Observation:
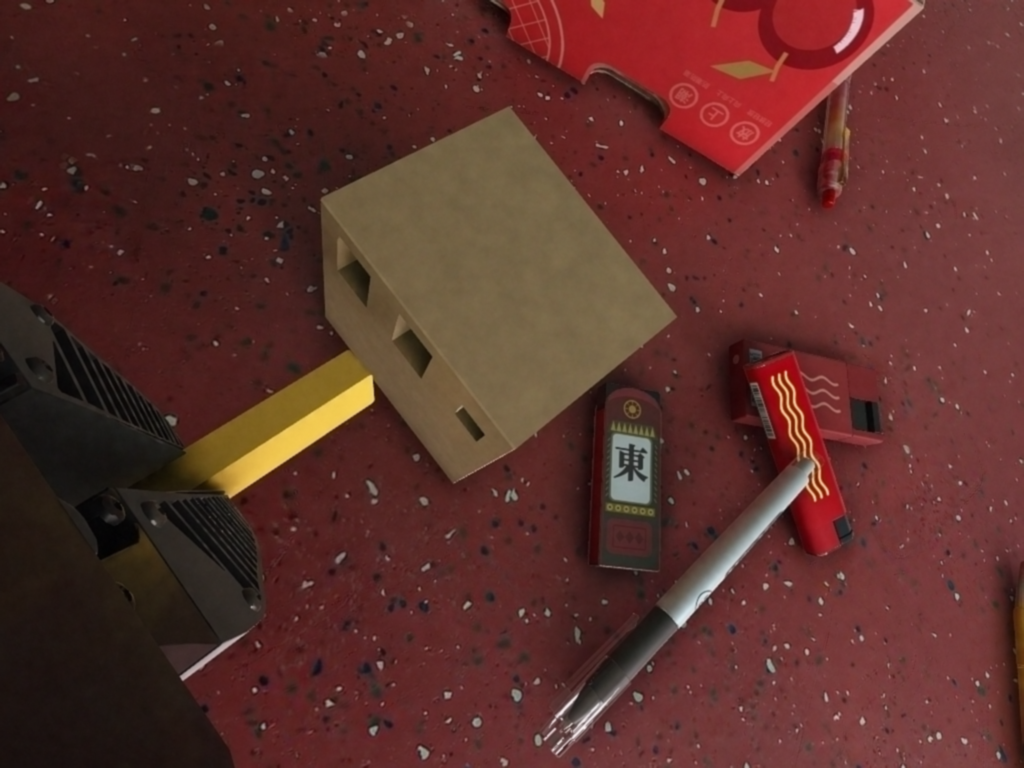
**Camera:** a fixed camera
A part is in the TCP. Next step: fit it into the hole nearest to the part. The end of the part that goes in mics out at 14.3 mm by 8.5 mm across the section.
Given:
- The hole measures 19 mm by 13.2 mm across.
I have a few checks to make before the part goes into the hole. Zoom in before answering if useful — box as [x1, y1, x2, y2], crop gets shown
[90, 220, 510, 640]
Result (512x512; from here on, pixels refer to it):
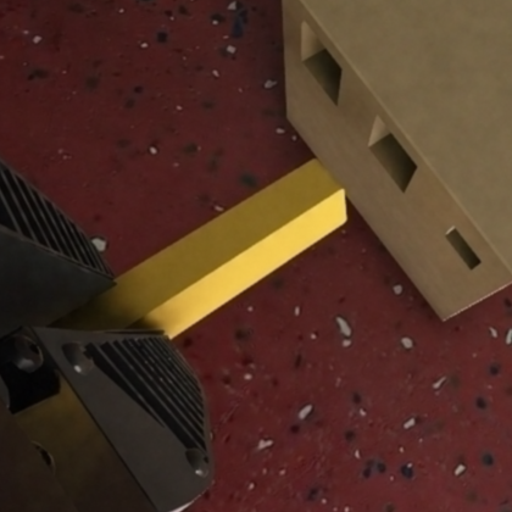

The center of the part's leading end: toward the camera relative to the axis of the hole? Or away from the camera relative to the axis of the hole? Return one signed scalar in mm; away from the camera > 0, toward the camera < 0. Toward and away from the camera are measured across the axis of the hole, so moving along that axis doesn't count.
-1.6

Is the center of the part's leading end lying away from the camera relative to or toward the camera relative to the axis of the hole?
Toward

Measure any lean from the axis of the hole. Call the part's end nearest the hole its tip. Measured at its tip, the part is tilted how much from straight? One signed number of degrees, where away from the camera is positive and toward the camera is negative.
+3°

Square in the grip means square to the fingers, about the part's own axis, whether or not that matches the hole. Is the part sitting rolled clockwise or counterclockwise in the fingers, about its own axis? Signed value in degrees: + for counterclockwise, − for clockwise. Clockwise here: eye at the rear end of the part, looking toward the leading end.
13

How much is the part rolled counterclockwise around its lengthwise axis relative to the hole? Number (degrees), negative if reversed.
13
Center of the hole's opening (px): (391, 156)
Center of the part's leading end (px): (332, 190)
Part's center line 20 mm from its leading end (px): (242, 247)
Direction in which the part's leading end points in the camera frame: [0.72, -0.54, 0.44]
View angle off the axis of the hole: 73 degrees
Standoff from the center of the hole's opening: 14.4 mm
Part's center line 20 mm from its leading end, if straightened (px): (242, 248)
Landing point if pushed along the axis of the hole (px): (391, 152)
